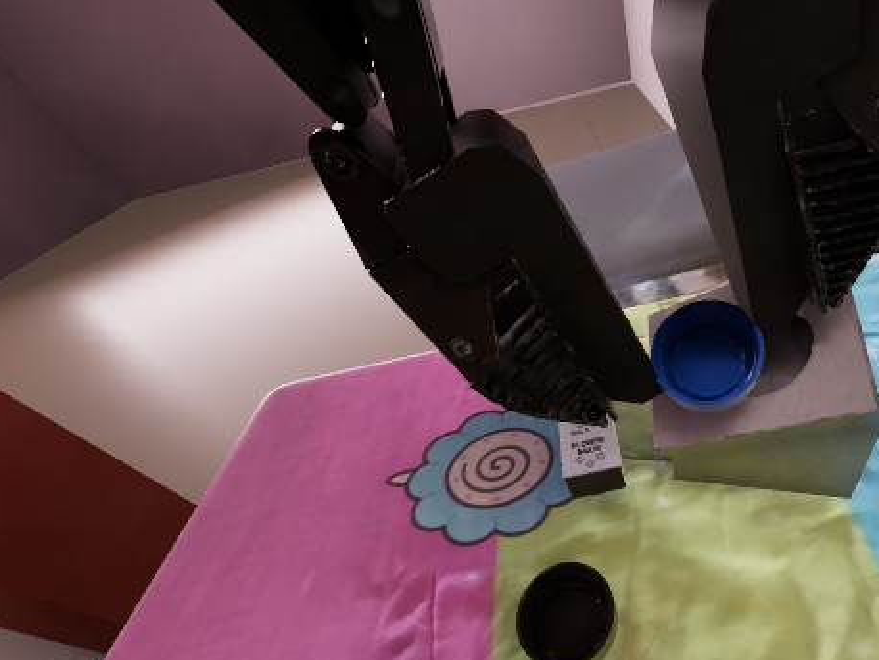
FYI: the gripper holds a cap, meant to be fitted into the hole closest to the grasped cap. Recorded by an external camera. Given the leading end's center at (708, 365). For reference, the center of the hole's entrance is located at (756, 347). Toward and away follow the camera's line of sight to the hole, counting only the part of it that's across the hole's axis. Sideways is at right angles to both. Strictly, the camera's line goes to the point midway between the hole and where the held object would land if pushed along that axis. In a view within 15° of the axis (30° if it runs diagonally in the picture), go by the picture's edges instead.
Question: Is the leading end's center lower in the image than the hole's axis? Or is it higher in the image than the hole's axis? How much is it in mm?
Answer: lower, 14.4 mm
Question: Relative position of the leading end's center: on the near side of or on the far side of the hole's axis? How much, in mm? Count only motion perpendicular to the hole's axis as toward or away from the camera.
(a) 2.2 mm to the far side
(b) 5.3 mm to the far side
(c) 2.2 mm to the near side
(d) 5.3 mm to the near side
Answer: a
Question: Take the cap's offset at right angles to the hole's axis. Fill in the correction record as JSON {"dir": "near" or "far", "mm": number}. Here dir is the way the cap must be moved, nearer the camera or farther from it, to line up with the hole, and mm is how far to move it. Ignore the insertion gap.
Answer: {"dir": "near", "mm": 2.2}
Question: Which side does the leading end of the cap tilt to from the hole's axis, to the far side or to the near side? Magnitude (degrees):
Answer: far side, 17.5°
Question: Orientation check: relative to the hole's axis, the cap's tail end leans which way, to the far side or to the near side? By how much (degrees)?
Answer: near side, 17.5°
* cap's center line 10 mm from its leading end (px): (706, 355)
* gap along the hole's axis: 9.0 mm
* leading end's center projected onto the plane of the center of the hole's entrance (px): (719, 375)
